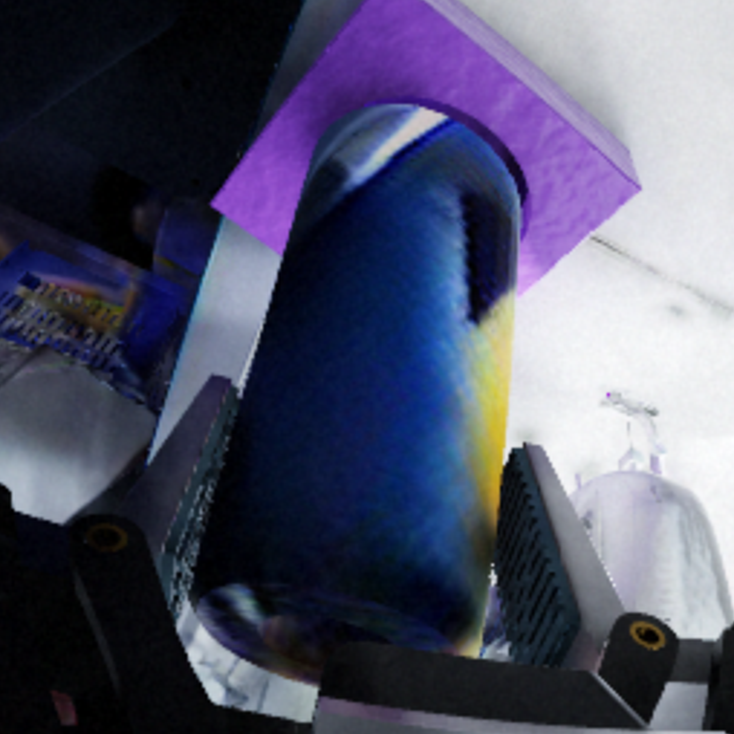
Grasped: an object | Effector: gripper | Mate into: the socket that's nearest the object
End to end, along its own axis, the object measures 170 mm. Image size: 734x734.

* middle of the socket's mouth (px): (430, 189)
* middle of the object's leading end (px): (417, 189)
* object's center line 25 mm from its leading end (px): (413, 228)
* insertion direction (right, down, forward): [0.14, -0.57, 0.81]
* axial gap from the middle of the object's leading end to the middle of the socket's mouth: 10 mm
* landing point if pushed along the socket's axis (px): (420, 178)

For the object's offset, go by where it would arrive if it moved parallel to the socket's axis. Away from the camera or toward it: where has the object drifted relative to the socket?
Toward it

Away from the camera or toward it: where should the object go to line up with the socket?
Away from it

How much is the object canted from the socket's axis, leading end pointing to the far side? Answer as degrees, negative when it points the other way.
-4

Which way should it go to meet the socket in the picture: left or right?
Right

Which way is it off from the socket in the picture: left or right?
Left

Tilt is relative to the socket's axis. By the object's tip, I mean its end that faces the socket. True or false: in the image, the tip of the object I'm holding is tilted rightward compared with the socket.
False

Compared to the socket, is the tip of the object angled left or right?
Left.
